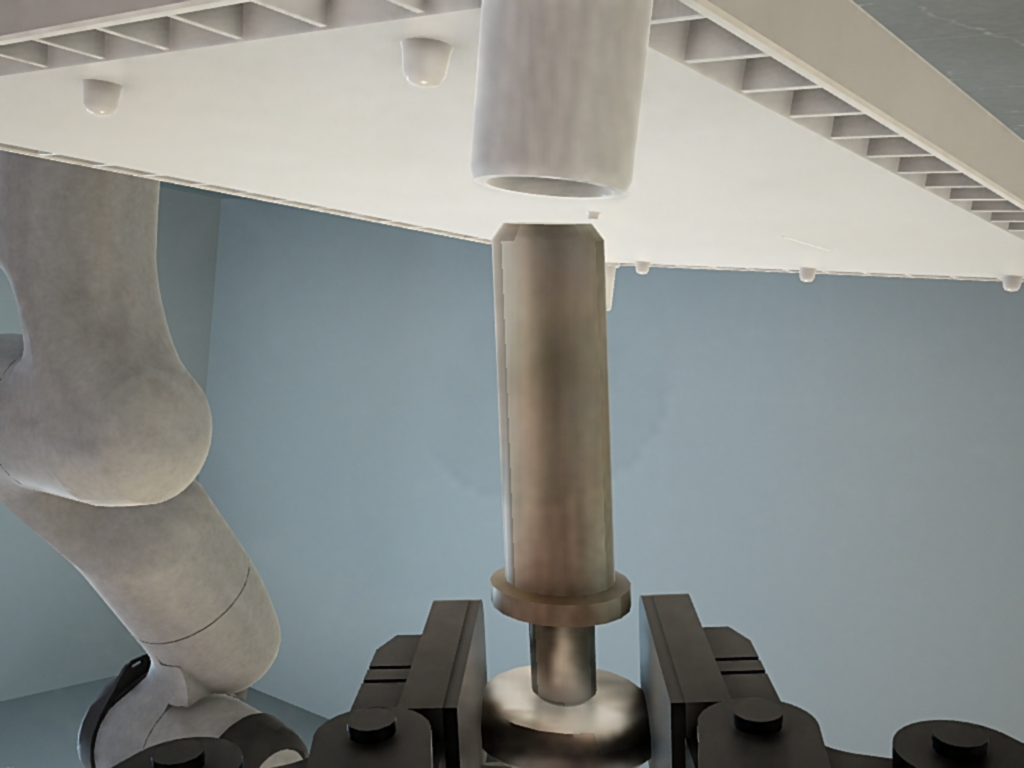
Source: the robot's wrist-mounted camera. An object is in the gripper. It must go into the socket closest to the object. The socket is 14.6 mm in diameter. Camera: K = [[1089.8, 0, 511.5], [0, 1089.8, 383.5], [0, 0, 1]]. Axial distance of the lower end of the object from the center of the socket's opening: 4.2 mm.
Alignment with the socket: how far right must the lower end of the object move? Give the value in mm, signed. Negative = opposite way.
0
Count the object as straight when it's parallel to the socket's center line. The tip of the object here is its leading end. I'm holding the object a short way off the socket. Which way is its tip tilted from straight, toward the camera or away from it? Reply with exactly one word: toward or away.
toward
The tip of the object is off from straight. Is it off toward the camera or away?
toward
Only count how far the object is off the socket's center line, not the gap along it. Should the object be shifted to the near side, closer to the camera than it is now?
No
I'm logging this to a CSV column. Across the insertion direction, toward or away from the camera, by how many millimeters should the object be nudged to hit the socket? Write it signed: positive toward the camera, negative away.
-2
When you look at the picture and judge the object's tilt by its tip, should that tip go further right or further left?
The tip should go further right.
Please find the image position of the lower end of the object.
x=547, y=220
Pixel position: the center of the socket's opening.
x=549, y=187
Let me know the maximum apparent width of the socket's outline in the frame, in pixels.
122 px
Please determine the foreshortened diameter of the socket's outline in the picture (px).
17 px
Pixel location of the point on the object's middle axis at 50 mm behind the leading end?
x=548, y=597
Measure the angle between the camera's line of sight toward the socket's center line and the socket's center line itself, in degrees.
82°
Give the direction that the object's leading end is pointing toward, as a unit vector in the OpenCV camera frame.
[-0.01, -0.97, -0.24]
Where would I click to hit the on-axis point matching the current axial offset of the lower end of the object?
x=546, y=221
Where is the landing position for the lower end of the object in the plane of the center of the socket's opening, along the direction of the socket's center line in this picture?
x=550, y=185
